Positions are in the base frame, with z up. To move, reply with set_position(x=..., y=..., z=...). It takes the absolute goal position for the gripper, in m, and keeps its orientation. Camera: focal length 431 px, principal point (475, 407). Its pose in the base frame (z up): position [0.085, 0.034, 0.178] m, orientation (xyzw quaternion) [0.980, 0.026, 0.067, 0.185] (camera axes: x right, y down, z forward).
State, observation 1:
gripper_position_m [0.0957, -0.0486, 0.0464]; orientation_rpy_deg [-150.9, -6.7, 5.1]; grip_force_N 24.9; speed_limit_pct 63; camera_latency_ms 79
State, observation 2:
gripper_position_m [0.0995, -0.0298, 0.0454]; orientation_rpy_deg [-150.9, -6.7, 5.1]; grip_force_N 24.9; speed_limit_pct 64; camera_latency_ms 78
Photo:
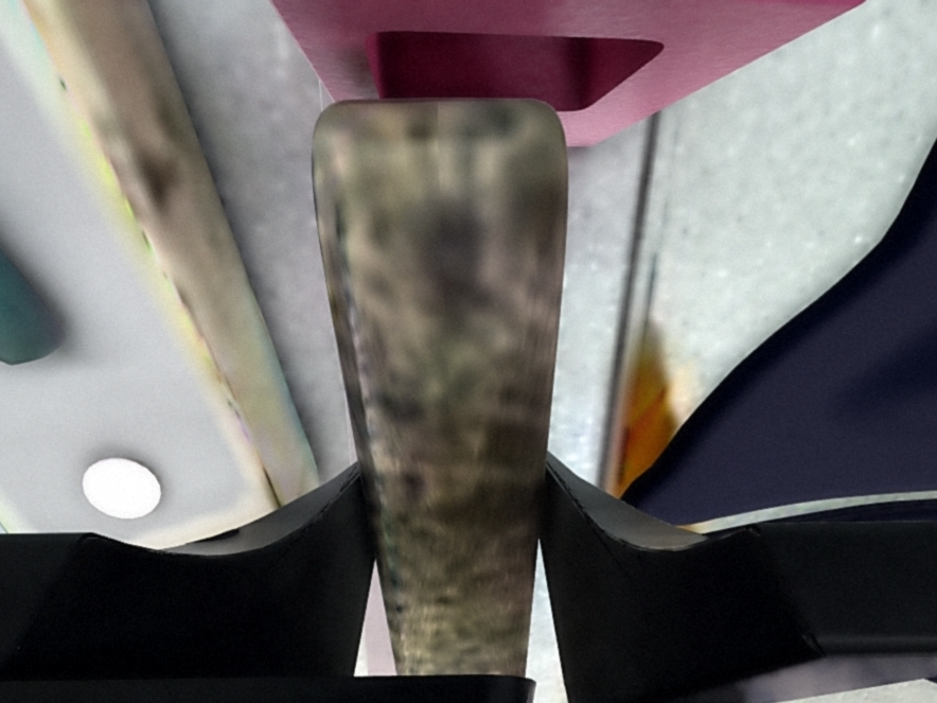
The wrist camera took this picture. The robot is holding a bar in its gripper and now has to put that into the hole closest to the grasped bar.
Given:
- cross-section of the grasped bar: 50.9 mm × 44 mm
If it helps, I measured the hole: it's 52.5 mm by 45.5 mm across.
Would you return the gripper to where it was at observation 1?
set_position(x=0.0957, y=-0.0486, z=0.0464)
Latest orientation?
[-150.9, -6.7, 5.1]
